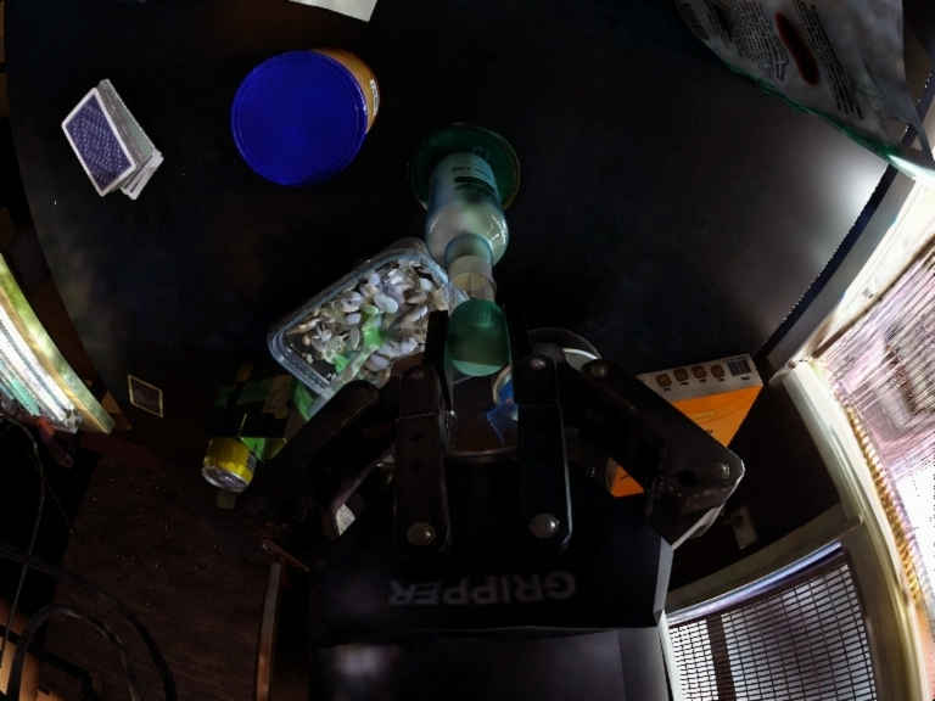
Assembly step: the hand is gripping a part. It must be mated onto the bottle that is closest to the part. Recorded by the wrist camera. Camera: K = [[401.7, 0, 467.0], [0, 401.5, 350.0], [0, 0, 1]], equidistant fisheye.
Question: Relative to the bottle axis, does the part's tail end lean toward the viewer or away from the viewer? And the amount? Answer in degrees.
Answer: 11° toward
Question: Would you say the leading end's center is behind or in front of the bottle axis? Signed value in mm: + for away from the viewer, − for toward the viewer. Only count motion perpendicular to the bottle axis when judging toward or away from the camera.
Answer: 0.2
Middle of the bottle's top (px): (472, 312)
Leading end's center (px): (477, 324)
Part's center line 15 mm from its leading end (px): (478, 343)
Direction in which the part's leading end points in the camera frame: [0.00, -0.58, 0.81]
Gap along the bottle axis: 7.4 mm
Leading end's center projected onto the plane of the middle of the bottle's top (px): (476, 312)
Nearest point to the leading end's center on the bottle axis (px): (473, 323)
